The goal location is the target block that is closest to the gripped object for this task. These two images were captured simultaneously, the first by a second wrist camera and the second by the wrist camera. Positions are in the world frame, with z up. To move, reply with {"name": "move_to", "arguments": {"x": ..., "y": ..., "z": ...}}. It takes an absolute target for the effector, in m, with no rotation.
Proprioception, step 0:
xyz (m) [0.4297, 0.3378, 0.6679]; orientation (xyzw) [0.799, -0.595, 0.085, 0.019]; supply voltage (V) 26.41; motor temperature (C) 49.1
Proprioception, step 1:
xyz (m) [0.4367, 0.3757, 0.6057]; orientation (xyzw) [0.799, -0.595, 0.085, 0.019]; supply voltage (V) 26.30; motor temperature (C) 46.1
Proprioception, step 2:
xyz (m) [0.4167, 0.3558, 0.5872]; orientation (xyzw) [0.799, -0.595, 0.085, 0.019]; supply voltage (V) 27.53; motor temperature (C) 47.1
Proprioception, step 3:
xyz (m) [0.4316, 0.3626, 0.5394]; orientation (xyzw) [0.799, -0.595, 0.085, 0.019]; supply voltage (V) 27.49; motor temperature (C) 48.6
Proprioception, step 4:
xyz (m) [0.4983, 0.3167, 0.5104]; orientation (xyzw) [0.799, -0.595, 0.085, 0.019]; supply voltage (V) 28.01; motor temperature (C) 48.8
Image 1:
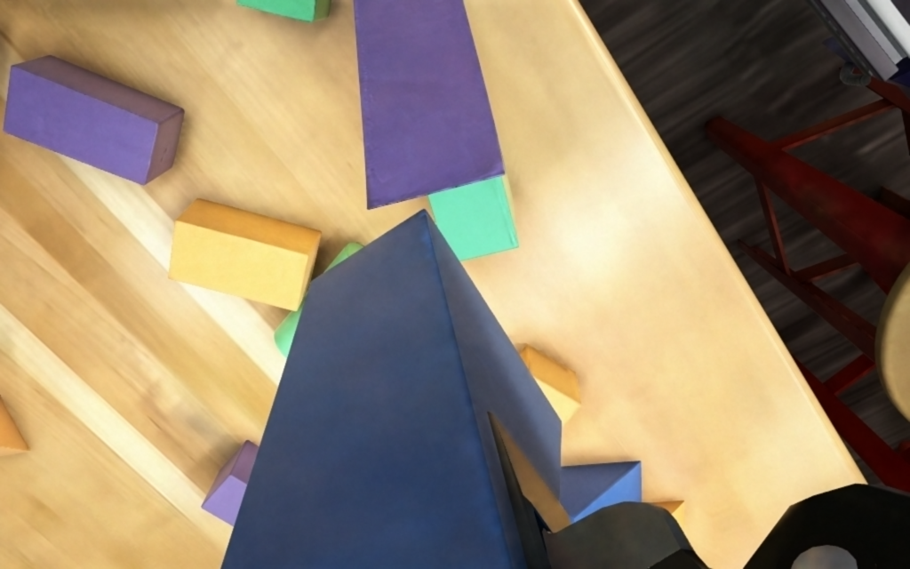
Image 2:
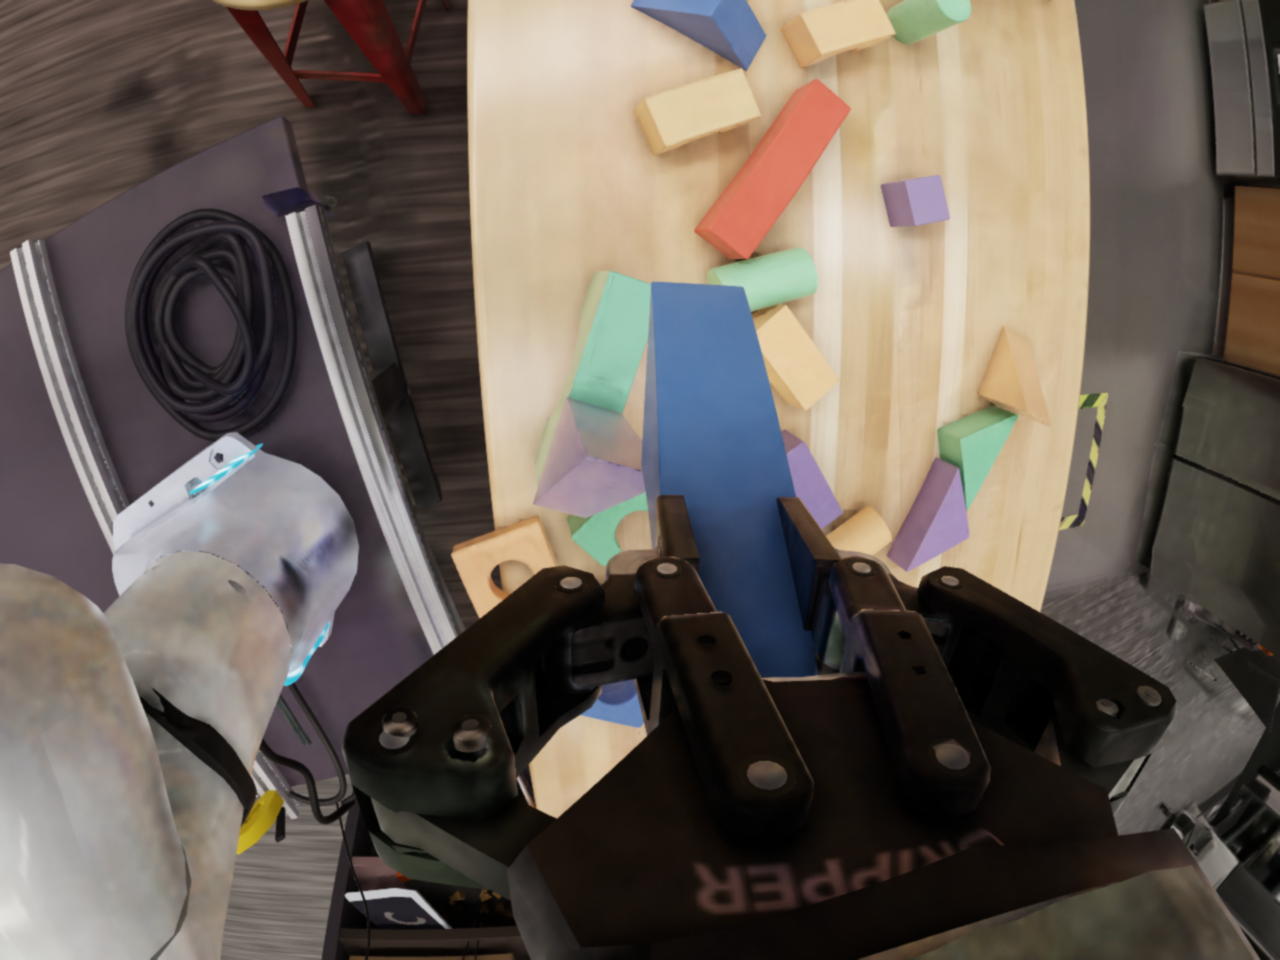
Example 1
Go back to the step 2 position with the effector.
{"name": "move_to", "arguments": {"x": 0.4167, "y": 0.3558, "z": 0.5872}}
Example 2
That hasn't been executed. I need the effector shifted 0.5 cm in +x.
{"name": "move_to", "arguments": {"x": 0.5033, "y": 0.3167, "z": 0.5104}}
